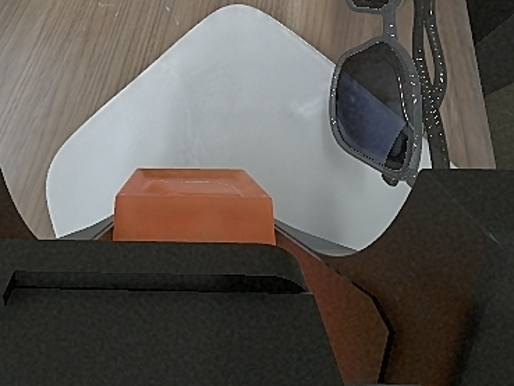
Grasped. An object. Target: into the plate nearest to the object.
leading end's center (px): [190, 234]
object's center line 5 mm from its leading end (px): [190, 238]
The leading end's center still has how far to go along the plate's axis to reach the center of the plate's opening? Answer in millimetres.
Unclear from nearly end-on: probably 41 to 65 mm. A look from the side would settle it.
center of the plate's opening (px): [233, 198]
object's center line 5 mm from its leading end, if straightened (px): [187, 235]
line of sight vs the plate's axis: 8.4°
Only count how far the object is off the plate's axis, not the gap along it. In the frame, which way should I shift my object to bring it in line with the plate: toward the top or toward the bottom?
top
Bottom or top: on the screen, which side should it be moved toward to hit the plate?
top
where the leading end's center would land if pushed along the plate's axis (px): [211, 225]
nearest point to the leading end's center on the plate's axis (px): [219, 200]
